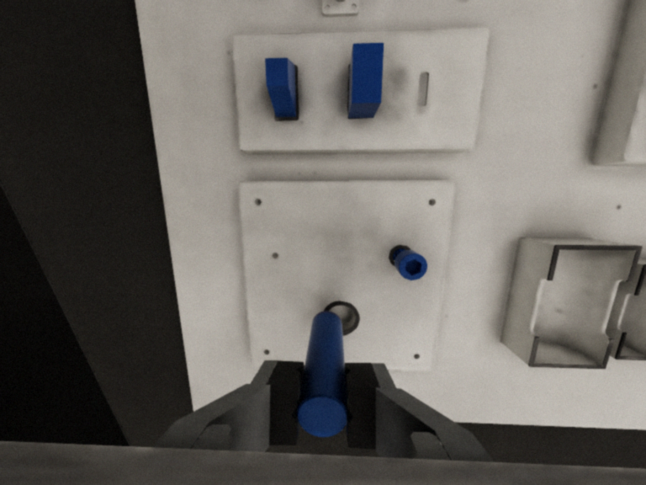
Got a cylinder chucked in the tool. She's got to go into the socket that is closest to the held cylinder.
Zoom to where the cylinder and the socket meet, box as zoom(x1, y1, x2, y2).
zoom(220, 250, 400, 430)
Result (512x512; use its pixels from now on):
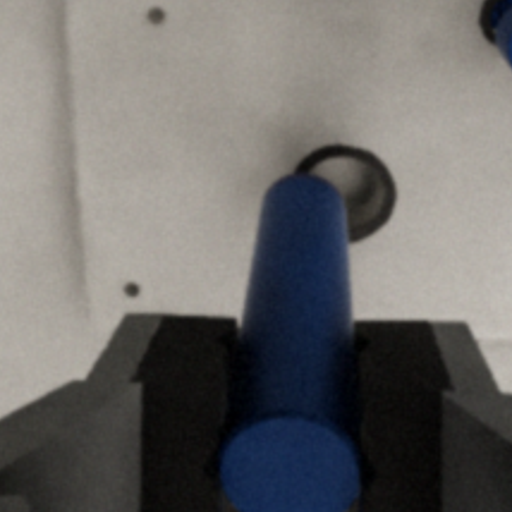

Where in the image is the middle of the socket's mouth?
(342, 195)

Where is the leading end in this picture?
(303, 210)

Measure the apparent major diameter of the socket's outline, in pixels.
84 px

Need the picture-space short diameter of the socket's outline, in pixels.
76 px

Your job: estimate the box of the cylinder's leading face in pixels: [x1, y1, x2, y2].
[260, 171, 345, 248]

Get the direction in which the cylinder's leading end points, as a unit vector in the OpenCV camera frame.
[0.05, -0.19, 0.98]

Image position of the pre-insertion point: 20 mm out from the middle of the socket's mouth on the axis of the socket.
(347, 258)

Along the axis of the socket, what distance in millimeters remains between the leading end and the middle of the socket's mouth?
9.8 mm

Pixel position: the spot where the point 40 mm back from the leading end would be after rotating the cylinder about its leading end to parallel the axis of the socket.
(295, 394)

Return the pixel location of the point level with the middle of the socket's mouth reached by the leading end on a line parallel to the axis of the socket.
(304, 183)

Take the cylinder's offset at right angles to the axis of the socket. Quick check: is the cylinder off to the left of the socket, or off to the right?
It's off to the left.

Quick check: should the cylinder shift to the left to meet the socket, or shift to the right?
It should shift to the right.

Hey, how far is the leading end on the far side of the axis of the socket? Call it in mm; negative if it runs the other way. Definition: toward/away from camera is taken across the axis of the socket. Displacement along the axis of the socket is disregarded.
-2.7

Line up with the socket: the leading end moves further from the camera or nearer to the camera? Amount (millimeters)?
Further, 2.7 mm
